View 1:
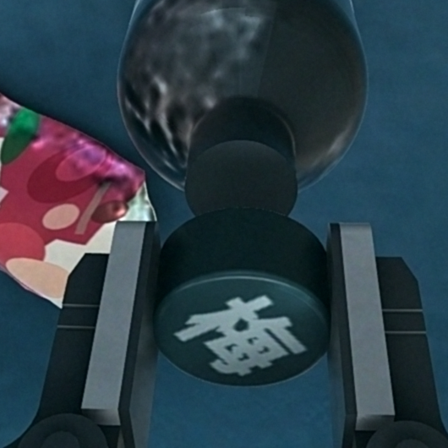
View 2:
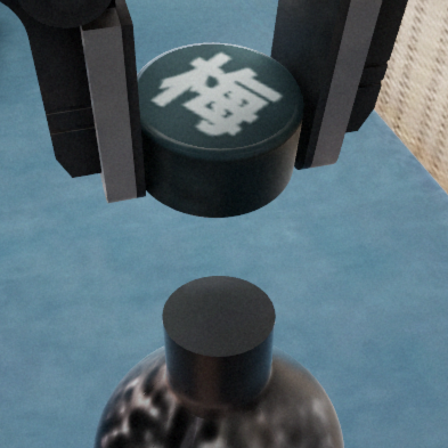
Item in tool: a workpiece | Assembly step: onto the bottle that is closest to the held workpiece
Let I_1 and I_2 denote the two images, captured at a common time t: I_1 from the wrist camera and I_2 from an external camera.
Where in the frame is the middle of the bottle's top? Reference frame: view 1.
(241, 189)
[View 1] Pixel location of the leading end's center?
(243, 266)
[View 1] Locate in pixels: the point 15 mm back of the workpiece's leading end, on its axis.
(241, 336)
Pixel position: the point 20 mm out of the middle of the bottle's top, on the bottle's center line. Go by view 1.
(240, 245)
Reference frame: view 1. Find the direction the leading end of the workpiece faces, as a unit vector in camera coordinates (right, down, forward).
[0.04, -0.63, 0.78]
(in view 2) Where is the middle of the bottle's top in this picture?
(219, 313)
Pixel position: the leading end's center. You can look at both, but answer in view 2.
(213, 157)
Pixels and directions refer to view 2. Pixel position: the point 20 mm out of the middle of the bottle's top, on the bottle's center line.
(218, 240)
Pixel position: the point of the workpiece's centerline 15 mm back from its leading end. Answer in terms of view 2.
(216, 92)
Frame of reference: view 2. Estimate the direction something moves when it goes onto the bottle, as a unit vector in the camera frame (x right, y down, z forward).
[0.00, 0.74, 0.67]
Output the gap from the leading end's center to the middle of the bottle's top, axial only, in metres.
0.0350 m
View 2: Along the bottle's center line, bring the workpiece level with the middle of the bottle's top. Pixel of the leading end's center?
(214, 294)
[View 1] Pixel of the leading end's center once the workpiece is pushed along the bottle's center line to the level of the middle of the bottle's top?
(244, 165)
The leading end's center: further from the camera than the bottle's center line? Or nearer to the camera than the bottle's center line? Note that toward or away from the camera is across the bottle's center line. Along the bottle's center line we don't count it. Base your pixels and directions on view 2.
Further
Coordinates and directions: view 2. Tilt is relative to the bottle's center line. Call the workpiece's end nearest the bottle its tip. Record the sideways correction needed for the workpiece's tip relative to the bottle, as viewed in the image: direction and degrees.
Right, 2°
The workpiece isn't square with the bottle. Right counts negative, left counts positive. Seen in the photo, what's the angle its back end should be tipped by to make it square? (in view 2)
2°
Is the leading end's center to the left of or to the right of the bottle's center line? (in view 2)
Left
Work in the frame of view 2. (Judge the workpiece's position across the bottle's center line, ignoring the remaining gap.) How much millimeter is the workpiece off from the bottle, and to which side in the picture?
0.9 mm to the left
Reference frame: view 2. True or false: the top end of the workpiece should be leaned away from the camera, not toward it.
True
